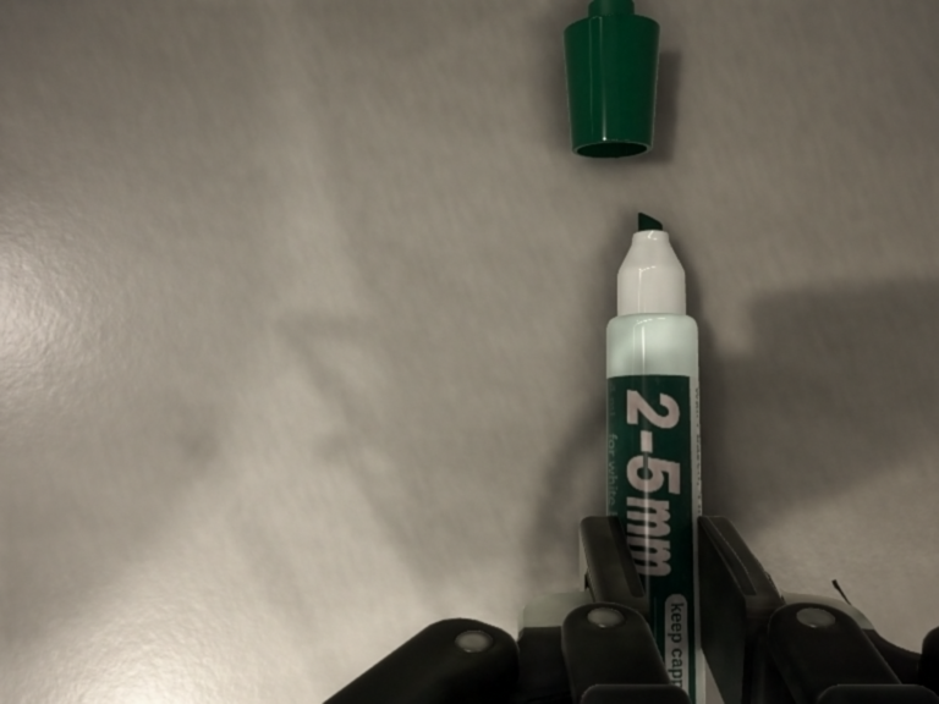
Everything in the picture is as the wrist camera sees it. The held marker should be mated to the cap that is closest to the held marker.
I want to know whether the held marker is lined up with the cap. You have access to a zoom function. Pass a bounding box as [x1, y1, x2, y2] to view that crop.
[480, 100, 810, 430]
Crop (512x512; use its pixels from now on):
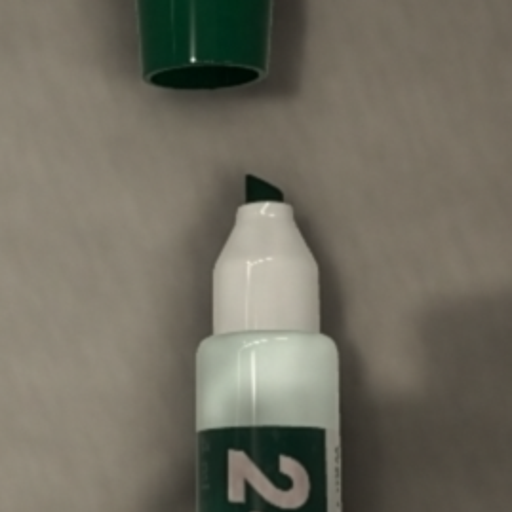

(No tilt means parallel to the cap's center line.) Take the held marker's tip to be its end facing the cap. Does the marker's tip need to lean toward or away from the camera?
It needs to lean toward the camera.

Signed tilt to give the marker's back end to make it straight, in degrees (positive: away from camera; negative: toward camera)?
+8°

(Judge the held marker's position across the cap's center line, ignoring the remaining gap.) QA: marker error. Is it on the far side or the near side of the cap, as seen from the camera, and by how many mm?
Far side, 6.2 mm

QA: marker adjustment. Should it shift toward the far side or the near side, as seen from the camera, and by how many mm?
Near side, 6.2 mm
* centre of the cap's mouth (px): (204, 77)
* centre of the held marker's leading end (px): (256, 173)
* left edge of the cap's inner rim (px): (149, 80)
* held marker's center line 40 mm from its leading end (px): (260, 485)
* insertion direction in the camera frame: [-0.01, -1.00, 0.00]
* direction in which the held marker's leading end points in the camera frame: [0.01, -0.99, 0.13]
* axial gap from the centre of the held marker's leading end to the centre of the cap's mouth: 11.2 mm
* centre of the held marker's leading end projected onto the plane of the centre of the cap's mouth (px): (256, 86)
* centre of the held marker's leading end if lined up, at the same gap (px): (204, 167)
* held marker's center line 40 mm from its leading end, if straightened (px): (258, 485)
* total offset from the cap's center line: 8.9 mm
